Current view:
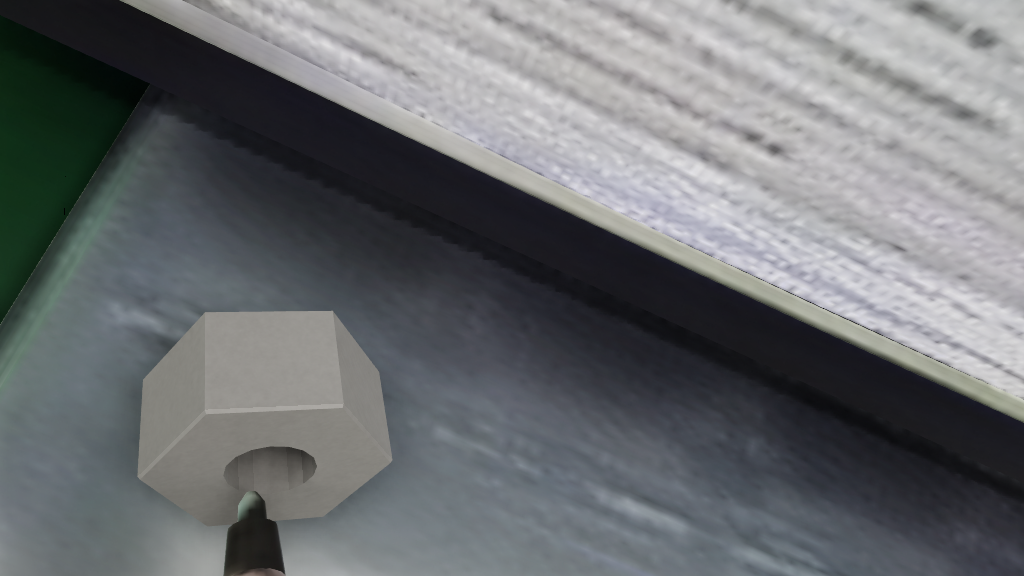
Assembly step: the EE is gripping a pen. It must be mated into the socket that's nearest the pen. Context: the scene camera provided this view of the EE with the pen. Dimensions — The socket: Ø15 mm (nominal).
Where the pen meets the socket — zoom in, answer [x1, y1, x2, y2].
[120, 306, 390, 576]
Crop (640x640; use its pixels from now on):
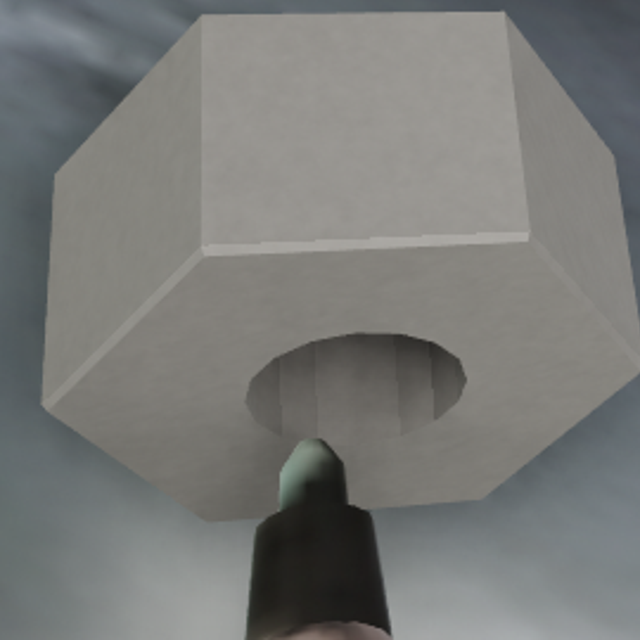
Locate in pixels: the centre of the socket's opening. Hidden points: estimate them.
[357, 390]
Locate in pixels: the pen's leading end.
[312, 445]
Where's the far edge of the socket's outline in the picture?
[358, 444]
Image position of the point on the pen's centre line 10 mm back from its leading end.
[316, 577]
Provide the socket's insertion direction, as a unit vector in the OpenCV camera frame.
[-0.22, -0.74, 0.63]
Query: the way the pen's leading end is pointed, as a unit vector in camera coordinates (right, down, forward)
[-0.21, -0.75, 0.63]
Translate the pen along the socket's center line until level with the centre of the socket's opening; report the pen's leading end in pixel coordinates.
[310, 408]
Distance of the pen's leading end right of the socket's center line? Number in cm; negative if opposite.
-0.3
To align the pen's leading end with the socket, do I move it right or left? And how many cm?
right, 0.3 cm
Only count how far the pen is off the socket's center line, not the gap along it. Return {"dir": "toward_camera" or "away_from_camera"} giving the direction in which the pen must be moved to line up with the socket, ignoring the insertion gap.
{"dir": "toward_camera"}
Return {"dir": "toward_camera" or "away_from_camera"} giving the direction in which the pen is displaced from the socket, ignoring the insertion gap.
{"dir": "away_from_camera"}
